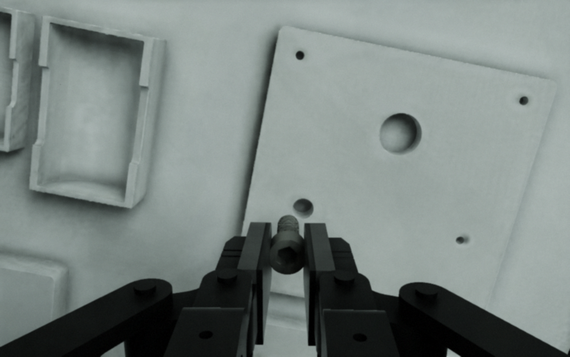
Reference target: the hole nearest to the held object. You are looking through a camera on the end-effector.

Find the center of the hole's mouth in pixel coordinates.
(302, 208)

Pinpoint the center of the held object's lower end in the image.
(288, 224)

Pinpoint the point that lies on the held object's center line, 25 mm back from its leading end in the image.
(287, 253)

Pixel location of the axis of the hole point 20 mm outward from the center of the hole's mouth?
(304, 224)

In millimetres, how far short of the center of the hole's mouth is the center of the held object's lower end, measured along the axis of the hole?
21.3 mm

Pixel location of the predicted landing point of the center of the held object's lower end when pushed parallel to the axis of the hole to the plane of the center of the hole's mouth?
(288, 208)

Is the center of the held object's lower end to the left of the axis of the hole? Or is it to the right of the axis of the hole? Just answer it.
left

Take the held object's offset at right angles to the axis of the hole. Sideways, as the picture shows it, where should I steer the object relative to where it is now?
Further right

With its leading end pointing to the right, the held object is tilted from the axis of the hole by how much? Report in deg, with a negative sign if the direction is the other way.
+1

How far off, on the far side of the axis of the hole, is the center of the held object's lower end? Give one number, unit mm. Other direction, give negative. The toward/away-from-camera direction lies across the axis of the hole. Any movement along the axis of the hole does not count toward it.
-0.6

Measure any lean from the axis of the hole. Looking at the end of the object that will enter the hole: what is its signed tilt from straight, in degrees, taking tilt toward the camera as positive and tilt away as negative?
3°

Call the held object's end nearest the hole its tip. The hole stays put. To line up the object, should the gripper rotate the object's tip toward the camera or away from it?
Rotate the tip 3° away from the camera.

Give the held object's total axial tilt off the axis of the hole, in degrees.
3°
